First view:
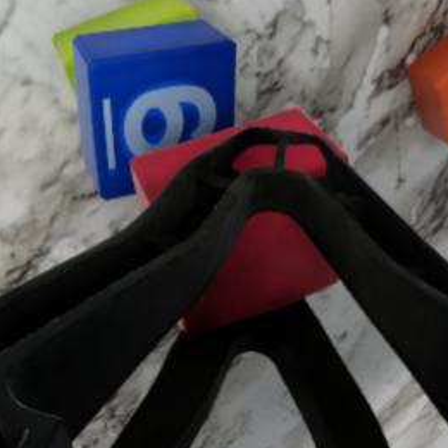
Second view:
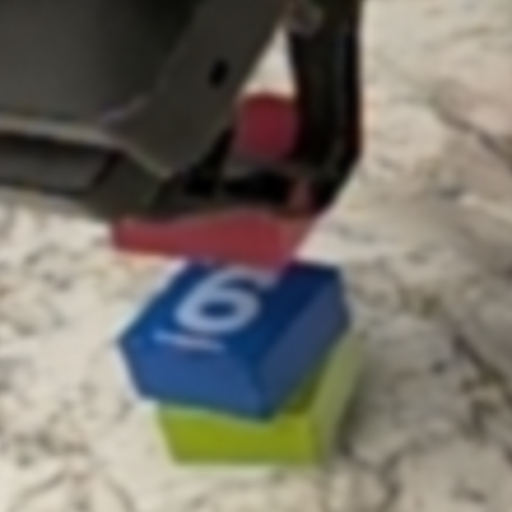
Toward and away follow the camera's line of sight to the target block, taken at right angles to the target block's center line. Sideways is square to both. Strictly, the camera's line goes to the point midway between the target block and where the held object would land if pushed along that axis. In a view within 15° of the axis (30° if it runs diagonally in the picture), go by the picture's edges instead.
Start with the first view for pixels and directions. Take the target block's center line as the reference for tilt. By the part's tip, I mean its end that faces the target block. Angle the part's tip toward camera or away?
away

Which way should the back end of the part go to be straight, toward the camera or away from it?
Toward the camera, by 4°.

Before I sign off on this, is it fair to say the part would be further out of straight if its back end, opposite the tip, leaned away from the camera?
Yes

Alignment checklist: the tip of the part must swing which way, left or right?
left

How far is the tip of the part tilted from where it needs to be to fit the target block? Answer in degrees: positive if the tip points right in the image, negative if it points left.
+4°

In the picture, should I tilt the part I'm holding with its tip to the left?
Yes

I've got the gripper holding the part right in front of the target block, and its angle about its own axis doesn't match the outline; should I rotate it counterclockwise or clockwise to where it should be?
Rotate it 7° clockwise.

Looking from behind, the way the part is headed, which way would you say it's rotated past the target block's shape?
Counterclockwise.

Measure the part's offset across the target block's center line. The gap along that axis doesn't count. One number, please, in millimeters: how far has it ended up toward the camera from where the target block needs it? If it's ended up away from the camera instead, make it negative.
-6 mm
